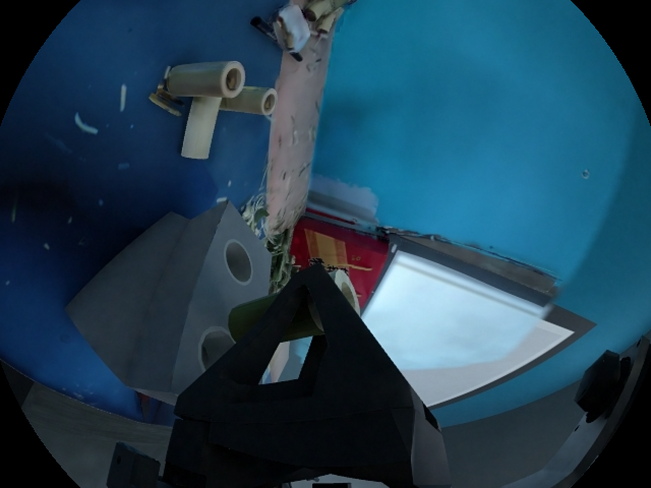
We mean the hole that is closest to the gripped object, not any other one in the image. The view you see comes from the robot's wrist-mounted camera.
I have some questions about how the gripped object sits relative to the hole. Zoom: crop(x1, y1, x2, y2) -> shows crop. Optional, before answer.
crop(180, 240, 400, 460)
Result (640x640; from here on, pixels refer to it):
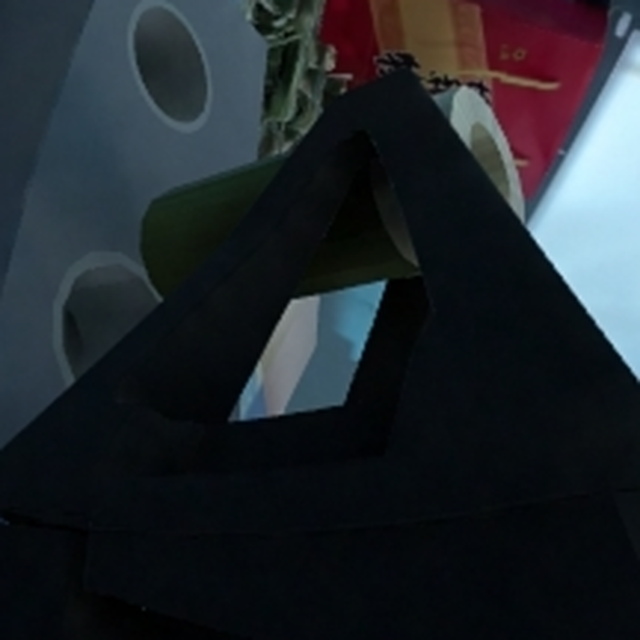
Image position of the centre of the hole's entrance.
(120, 340)
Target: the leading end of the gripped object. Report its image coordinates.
(188, 252)
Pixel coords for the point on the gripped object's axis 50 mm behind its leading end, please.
(410, 192)
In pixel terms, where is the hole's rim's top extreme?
(104, 261)
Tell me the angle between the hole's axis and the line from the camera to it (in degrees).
47°
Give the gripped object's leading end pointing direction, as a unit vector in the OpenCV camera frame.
[-0.87, 0.36, 0.32]
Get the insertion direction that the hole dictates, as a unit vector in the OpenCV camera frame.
[-0.93, 0.32, 0.20]
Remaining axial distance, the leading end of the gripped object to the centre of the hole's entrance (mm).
15.0 mm
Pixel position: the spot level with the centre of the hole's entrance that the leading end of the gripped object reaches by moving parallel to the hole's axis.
(133, 264)
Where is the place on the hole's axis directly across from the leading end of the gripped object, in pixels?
(179, 333)
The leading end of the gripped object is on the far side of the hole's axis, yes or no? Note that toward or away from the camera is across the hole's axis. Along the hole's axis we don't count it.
Yes
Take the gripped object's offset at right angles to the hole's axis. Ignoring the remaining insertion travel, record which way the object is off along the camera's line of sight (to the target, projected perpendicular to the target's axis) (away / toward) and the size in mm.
Away, 8.8 mm
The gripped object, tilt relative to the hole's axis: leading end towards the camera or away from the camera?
Away
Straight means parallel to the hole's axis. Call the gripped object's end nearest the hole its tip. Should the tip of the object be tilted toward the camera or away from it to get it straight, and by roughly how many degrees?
Toward the camera, 8°
